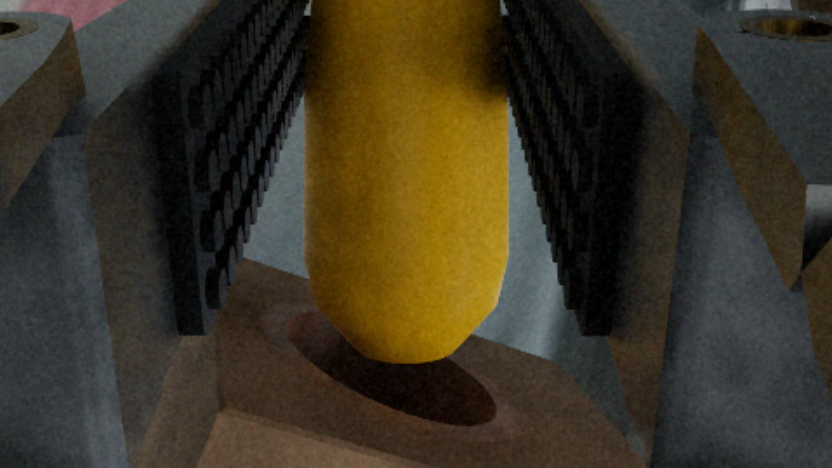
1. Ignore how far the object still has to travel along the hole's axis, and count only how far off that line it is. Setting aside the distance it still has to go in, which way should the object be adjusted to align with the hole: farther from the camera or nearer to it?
Farther
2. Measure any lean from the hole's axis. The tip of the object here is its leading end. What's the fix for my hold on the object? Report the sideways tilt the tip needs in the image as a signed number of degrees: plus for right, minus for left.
-23°
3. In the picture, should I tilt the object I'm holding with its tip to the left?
Yes
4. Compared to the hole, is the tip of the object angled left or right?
Right.
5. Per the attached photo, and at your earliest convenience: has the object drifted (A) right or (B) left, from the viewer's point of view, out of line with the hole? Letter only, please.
A
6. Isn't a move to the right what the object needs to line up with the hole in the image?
No
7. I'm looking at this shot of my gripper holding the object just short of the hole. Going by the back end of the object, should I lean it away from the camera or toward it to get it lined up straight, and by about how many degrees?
Away from the camera, 5°
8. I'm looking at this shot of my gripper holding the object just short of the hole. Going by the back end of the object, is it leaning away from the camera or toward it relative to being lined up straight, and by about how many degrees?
Toward the camera, 5°
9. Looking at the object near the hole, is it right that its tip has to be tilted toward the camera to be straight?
Yes
